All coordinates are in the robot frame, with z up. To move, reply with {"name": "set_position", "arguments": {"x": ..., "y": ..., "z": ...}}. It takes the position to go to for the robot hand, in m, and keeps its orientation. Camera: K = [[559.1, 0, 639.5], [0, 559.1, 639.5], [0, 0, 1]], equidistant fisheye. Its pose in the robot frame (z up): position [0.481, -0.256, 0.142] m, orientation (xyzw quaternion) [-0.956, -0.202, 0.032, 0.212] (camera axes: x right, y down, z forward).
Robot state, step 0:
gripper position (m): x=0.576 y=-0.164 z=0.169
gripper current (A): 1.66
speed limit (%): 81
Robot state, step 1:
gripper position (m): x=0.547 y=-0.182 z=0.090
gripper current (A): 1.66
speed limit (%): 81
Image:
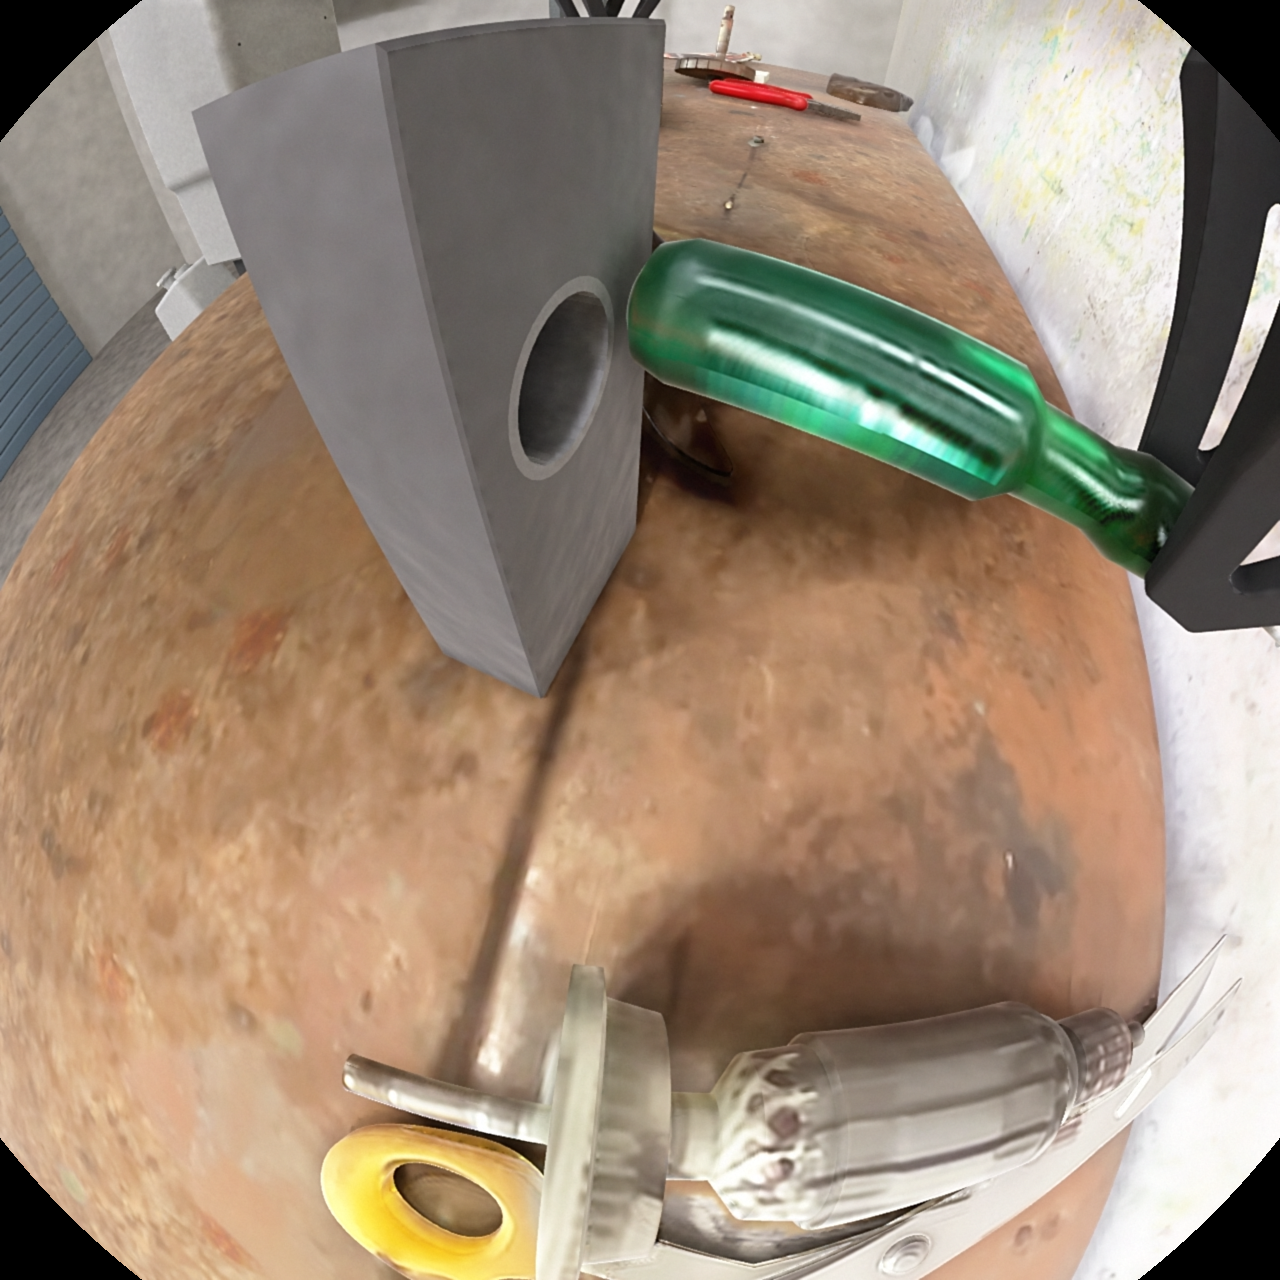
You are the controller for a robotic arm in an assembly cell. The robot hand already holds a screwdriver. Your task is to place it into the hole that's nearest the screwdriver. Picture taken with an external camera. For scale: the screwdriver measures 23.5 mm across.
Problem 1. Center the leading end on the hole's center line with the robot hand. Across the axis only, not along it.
{"name": "set_position", "arguments": {"x": 0.547, "y": -0.199, "z": 0.085}}

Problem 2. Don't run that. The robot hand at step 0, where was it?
x=0.576 y=-0.164 z=0.169

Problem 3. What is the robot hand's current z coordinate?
0.090
